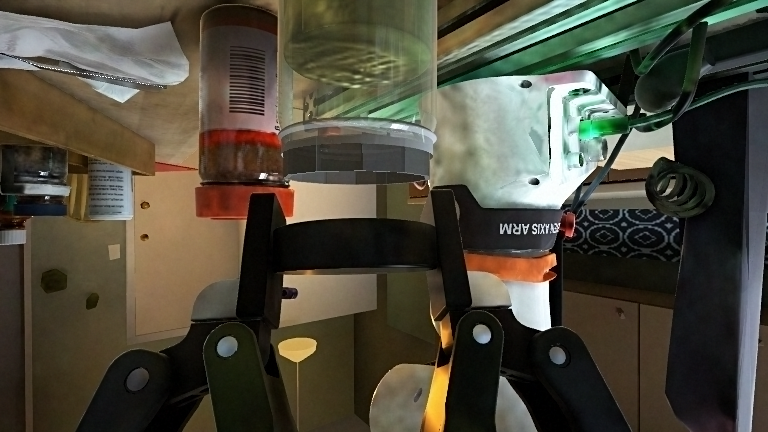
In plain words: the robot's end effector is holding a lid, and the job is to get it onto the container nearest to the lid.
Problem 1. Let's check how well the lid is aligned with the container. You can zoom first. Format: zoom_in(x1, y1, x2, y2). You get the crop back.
zoom_in(220, 80, 490, 350)
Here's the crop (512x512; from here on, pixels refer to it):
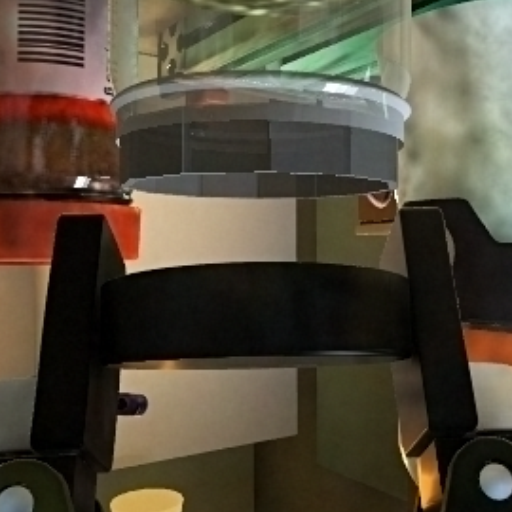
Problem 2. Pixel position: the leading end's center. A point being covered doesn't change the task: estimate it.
(258, 288)
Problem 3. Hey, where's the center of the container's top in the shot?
(261, 187)
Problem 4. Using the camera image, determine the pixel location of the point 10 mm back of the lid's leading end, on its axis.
(259, 348)
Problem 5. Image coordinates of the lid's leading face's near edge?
(257, 260)
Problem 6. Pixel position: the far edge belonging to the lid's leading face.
(259, 306)
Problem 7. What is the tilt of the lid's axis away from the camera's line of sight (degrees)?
82°
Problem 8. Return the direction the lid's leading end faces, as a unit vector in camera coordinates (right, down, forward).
[-0.03, -0.98, 0.18]
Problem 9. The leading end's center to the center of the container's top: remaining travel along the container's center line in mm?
16 mm
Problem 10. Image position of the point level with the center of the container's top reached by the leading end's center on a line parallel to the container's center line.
(258, 190)
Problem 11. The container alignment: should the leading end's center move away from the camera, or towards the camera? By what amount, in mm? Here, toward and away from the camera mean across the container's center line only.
Can't tell exactly from this view: somewhere between 7 mm towards and 7 mm away. A closer look or another angle would help.
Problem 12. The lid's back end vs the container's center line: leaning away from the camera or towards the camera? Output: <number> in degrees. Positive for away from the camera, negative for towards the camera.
-11
